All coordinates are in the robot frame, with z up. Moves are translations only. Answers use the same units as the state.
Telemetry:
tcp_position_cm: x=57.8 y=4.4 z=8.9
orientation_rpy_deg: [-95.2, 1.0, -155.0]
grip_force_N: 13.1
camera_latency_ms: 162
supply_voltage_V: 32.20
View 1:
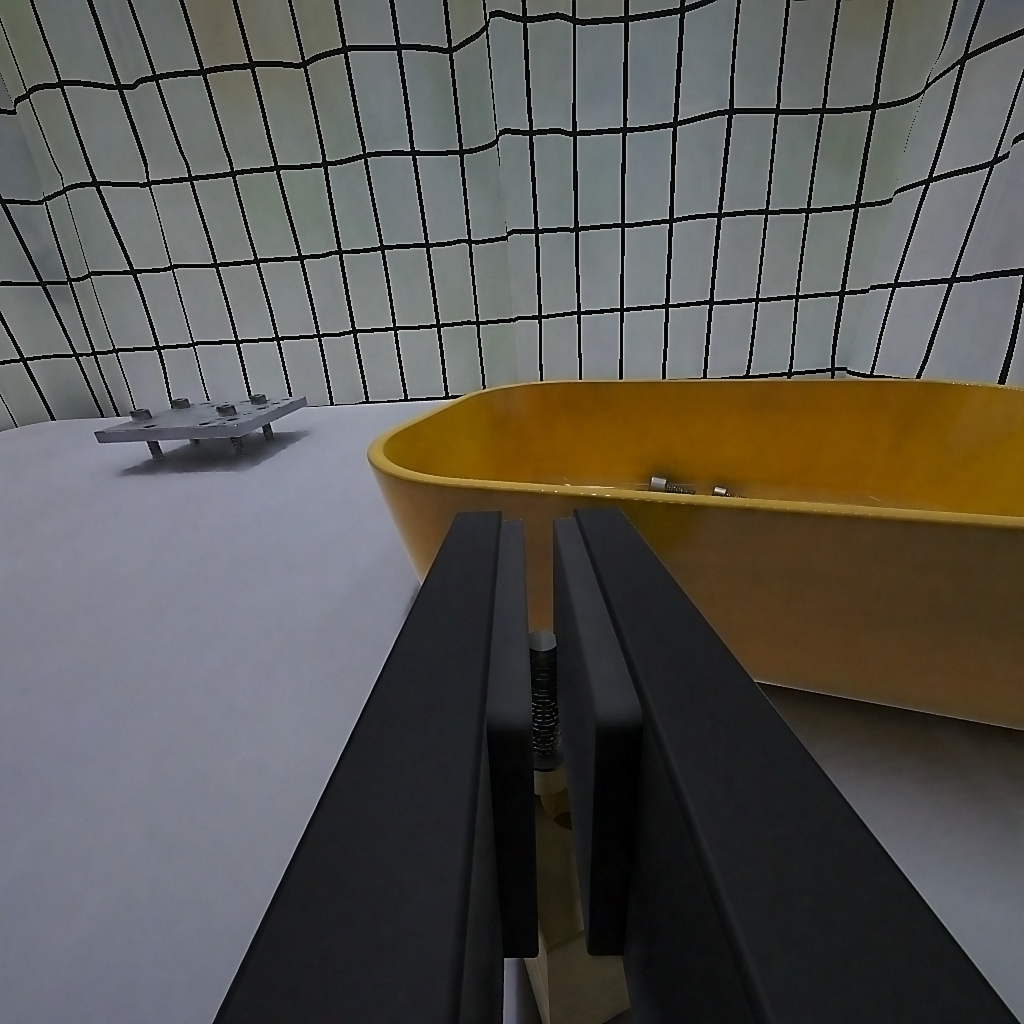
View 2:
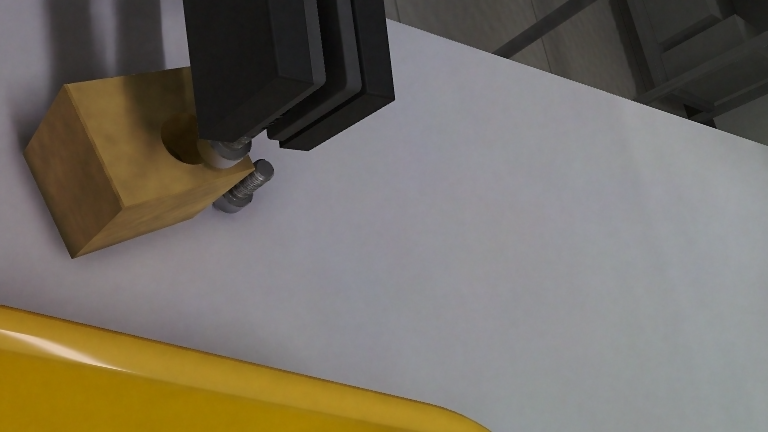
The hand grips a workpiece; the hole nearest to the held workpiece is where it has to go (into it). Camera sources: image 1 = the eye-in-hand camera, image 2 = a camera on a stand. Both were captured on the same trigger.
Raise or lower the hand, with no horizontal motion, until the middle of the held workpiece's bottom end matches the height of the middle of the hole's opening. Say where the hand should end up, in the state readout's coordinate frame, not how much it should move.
x=57.8 y=4.4 z=8.7
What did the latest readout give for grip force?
13.1 N
